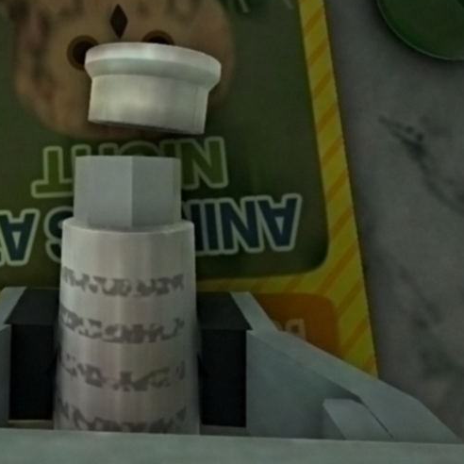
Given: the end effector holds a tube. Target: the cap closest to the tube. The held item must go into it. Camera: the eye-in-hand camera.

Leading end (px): (128, 157)
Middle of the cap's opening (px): (144, 127)
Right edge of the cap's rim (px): (195, 133)
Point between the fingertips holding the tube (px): (126, 316)
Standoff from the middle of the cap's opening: 7.6 mm
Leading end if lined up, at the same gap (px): (141, 157)
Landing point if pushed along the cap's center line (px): (132, 124)

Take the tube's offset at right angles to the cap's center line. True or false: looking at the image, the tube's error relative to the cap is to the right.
False

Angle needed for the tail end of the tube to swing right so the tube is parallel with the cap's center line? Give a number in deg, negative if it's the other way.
-6

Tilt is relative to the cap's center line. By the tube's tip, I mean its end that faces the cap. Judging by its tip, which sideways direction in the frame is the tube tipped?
Left

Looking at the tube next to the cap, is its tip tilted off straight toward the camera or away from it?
Its tip is tilted off away from the camera.

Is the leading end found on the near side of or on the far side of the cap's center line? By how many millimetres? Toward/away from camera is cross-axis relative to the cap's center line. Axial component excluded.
Hard to tell from this view: probably between 13.0 mm to the near side and 10.0 mm to the far side. A closer look or another angle would help.
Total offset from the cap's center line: 8.0 mm
